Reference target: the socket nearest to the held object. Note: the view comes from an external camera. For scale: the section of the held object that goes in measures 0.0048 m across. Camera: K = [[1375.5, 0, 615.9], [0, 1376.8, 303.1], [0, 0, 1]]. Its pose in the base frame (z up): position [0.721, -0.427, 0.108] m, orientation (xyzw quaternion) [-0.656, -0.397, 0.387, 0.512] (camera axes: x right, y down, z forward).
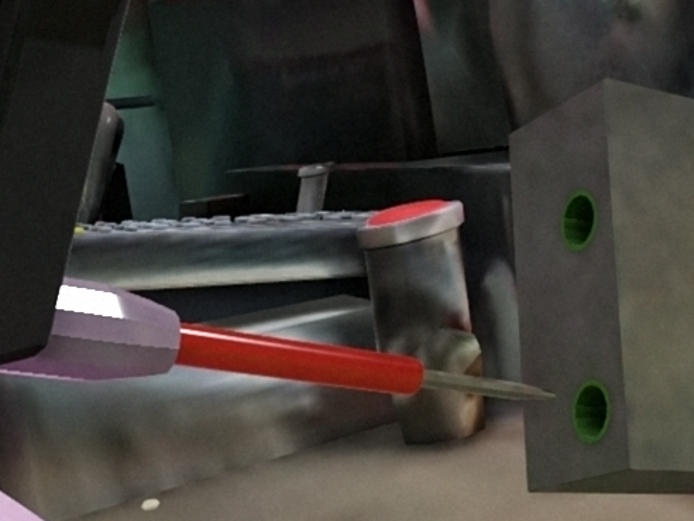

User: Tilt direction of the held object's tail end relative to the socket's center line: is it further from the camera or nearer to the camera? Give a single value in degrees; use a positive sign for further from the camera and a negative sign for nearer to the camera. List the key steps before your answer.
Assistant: Leading end at (553, 396)
50 mm back along its center line: (201, 347)
If it were straight, that would be at (194, 372)
The difference has a component of 4.2 px nearer to the camera
At about 3.29 px/mm, that's 4.2 / 3.29 = 1.3 mm
Its tail end leans asin(1.3 / 50) = 1° that way, so its leading end points further from the camera
Answer: -1
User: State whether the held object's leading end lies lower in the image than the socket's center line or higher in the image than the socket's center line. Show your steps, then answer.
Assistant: Leading end at (553, 396), socket at (590, 411)
Gap along the axis ≈ 6.1 mm
Pushed straight in, it lands at (589, 398)
Its miss has a component of 12.6 px toward the top of the picture
Scale that way ≈ 7.26 px/mm
Offset = 12.6 / 7.26 = 1.7 mm
Answer: higher
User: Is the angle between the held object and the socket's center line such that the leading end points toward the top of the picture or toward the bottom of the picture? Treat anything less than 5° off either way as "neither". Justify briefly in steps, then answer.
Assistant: Leading end at (553, 396)
50 mm back along its center line: (201, 347)
If it were straight, that would be at (194, 372)
The difference has a component of 25.5 px toward the top of the picture
At about 8.84 px/mm, that's 25.5 / 8.84 = 2.9 mm
Its tail end leans asin(2.9 / 50) = 3° that way, so its leading end points toward the bottom of the picture
Answer: neither
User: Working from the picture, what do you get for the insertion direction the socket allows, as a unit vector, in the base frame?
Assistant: [-0.24, 0.93, -0.28]
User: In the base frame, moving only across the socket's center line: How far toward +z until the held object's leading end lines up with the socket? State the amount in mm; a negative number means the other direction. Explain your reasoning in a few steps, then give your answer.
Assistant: Move toward the bottom of the picture ≈ 1.7 mm, along [0.17, -0.24, -0.96]
Move further from the camera ≈ -0.6 mm, along [-0.96, -0.28, -0.10]
z: 1.7 × -0.96 + -0.6 × -0.1 = -1.6 mm
Answer: -1.6
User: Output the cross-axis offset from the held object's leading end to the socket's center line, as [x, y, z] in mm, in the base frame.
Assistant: [0.9, -0.3, -1.6]
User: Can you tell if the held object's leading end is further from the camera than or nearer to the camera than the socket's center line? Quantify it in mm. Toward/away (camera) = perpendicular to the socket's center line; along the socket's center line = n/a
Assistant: 0.6 mm further
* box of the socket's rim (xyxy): [575, 384, 606, 437]
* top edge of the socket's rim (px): (592, 384)
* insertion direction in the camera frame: [0.79, 0.09, 0.61]
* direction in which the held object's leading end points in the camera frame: [0.77, 0.15, 0.62]
